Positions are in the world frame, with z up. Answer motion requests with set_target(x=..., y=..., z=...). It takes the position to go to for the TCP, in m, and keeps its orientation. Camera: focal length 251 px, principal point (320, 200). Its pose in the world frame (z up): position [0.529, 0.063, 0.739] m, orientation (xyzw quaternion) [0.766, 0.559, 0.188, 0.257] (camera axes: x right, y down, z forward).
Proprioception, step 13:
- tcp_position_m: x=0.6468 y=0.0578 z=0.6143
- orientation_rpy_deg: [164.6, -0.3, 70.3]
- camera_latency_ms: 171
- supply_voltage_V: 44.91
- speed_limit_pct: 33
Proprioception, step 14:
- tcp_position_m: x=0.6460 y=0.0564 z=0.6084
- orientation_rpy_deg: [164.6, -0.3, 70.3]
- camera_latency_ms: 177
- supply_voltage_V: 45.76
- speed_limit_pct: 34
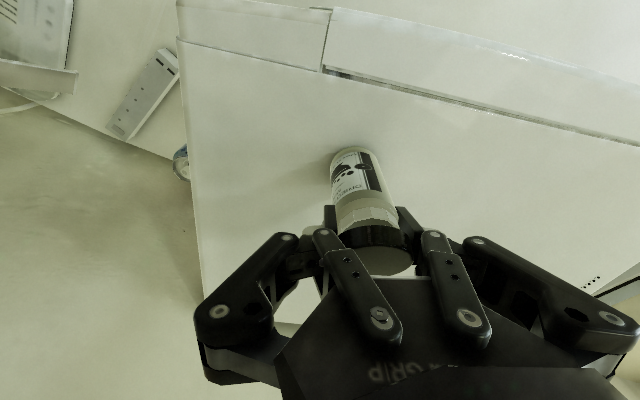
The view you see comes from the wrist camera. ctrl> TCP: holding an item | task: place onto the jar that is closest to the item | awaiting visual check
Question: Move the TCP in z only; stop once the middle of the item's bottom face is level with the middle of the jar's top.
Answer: set_target(x=0.6460, y=0.0564, z=0.6022)
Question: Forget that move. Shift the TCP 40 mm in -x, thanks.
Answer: set_target(x=0.6060, y=0.0564, z=0.6084)
